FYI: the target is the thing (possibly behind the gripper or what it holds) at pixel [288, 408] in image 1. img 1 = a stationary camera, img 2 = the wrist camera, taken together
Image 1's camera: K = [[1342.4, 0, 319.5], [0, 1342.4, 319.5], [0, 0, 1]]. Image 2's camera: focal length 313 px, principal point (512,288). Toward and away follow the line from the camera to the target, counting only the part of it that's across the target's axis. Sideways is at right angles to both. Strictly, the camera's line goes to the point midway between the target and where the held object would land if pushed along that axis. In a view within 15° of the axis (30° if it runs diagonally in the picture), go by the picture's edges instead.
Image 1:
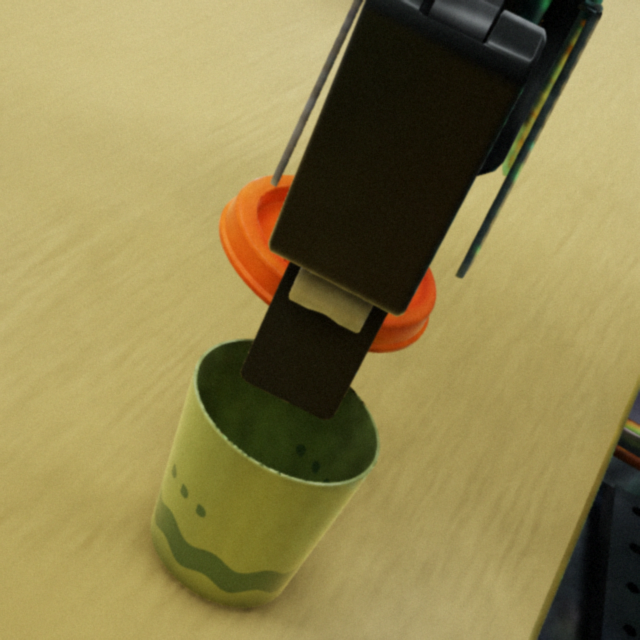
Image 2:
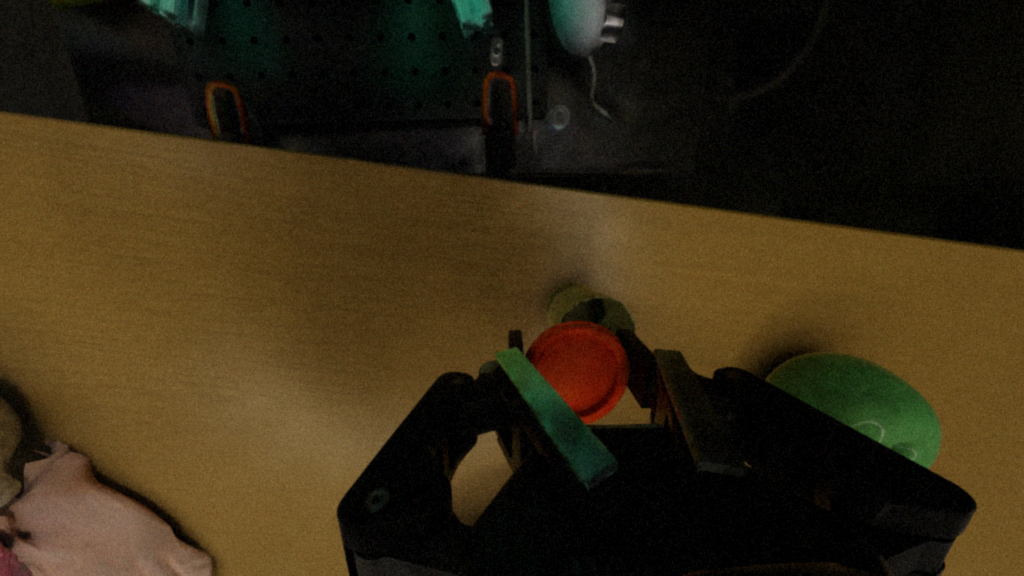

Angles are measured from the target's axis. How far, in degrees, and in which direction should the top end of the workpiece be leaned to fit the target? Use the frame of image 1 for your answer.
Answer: 3.6° to the left
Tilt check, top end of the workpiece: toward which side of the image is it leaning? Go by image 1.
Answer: Right
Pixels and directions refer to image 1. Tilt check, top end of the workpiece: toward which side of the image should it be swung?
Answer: Left
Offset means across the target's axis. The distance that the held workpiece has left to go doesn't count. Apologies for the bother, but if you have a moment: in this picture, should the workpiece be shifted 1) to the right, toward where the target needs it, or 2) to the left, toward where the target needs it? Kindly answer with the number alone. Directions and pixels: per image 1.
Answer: 1
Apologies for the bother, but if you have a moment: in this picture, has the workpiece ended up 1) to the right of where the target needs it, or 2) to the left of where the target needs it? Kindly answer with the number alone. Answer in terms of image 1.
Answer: 2
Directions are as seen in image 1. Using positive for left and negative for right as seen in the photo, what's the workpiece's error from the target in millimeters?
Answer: +7.7 mm
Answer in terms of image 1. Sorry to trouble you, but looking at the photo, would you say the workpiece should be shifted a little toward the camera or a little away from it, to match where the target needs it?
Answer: toward
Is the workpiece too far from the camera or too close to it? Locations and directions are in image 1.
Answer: Too far from the camera, by 17.8 mm.
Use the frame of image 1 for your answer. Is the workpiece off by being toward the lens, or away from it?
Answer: Away from the lens, 17.8 mm.
